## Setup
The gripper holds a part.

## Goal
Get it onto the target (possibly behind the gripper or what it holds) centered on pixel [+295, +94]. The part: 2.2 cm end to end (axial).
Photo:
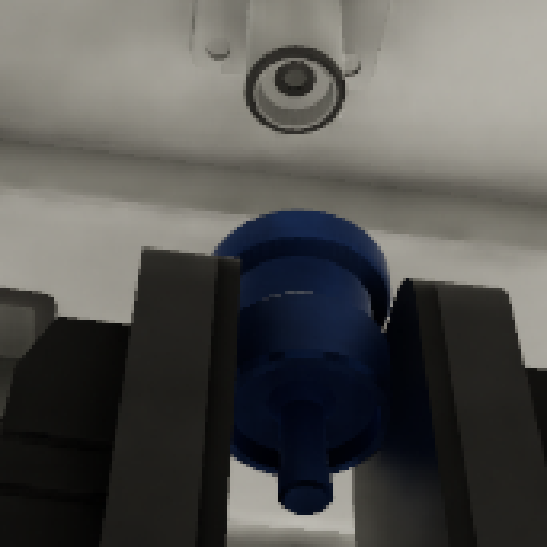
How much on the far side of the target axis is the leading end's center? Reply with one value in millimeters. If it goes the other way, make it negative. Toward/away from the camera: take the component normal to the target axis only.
7

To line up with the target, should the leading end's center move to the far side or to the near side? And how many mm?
Near side, 7 mm

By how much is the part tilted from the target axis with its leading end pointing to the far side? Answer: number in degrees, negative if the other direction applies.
1.1

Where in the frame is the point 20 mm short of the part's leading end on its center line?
(301, 473)

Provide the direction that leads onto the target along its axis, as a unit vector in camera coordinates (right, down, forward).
[0.01, -0.74, 0.68]

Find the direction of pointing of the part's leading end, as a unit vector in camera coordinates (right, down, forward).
[0.00, -0.72, 0.69]

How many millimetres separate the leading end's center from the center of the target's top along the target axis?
15 mm

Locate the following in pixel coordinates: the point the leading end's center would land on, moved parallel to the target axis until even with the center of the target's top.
(296, 166)
